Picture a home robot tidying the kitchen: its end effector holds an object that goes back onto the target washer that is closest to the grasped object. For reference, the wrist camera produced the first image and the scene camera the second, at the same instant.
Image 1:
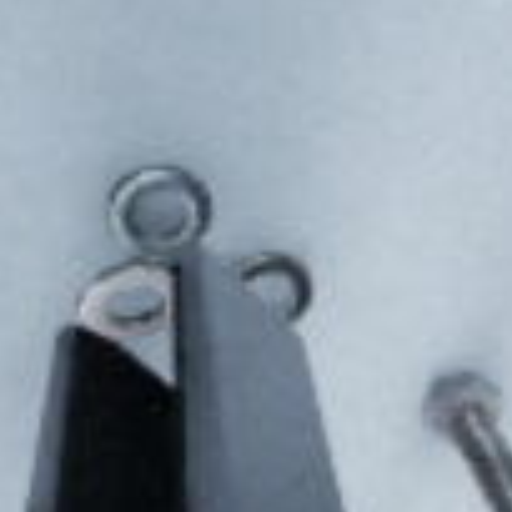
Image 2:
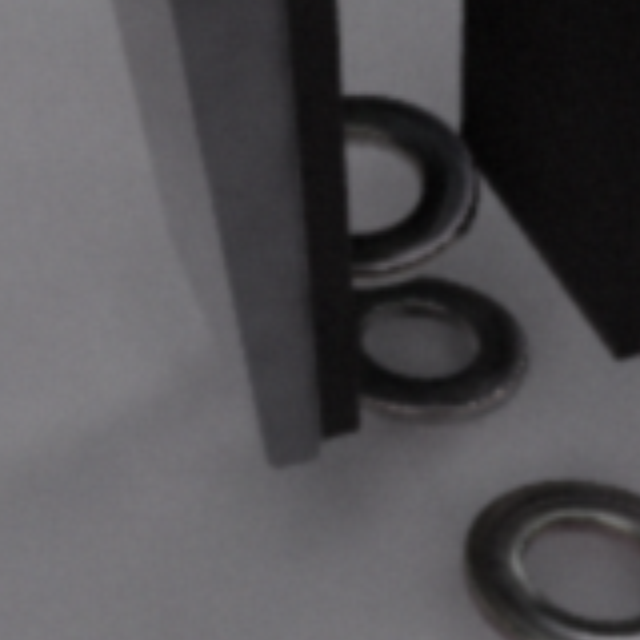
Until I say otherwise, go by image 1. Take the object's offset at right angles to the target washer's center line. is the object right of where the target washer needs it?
no

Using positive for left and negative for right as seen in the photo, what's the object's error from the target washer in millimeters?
+6.8 mm

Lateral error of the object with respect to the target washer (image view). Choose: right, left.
Left

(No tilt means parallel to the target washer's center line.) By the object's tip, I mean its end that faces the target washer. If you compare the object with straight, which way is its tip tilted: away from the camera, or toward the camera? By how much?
Toward the camera, 17.6 degrees

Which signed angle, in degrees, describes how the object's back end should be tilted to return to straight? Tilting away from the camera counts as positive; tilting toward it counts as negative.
-17.6°

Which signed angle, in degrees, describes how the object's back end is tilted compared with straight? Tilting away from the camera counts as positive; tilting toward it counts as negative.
+17.6°

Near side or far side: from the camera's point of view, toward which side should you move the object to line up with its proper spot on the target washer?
Near side
